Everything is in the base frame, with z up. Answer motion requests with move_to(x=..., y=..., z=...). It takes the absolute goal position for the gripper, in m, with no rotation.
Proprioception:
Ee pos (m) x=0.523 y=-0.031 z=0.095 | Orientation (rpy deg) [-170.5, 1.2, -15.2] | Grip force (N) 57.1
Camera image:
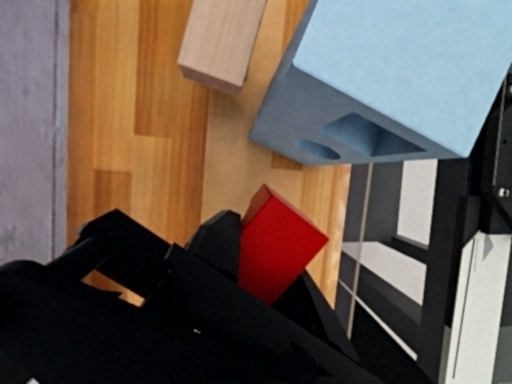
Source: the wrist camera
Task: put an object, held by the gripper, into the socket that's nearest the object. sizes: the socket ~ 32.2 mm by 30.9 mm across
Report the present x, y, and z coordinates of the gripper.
x=0.523 y=-0.031 z=0.095
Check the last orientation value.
[-170.5, 1.2, -15.2]
